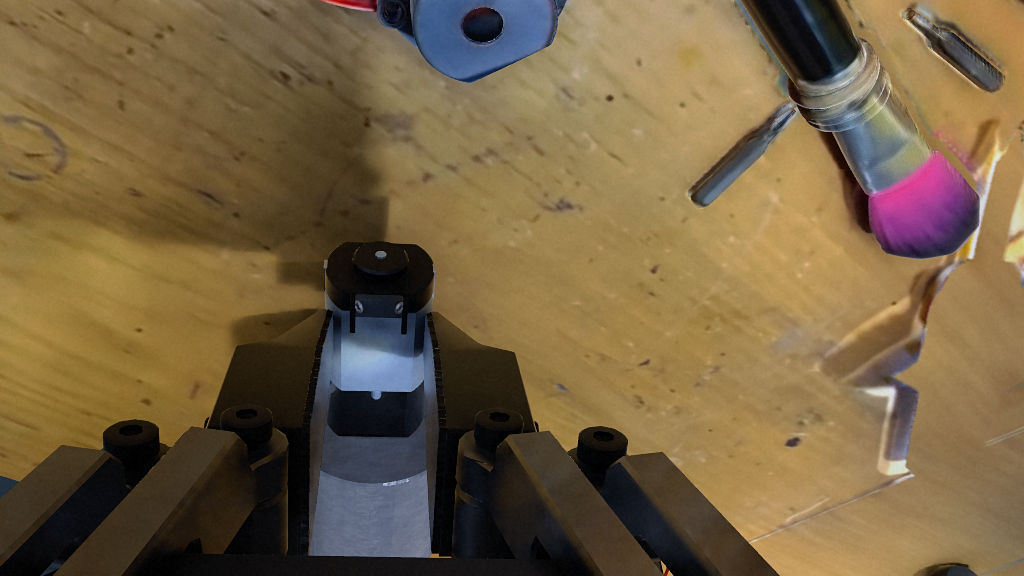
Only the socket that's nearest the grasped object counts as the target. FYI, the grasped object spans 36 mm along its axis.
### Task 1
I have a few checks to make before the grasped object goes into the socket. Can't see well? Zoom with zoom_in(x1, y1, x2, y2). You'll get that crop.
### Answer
zoom_in(250, 190, 540, 480)
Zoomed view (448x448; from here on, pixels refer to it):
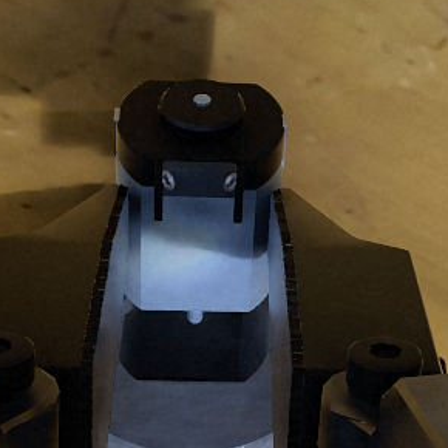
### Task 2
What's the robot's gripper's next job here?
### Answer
Swing the grasped object's back end 8° toward the camera, pivoting on its leading end. Then push it straight in.
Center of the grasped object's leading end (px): x=195, y=319
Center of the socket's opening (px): x=192, y=332
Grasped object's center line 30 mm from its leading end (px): x=200, y=140
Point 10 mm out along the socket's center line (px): x=194, y=285
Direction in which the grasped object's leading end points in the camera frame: [-0.11, 0.78, 0.62]
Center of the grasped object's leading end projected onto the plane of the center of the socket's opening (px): x=194, y=330
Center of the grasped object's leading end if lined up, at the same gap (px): x=192, y=321
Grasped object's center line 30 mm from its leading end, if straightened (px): x=201, y=165
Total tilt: 8°
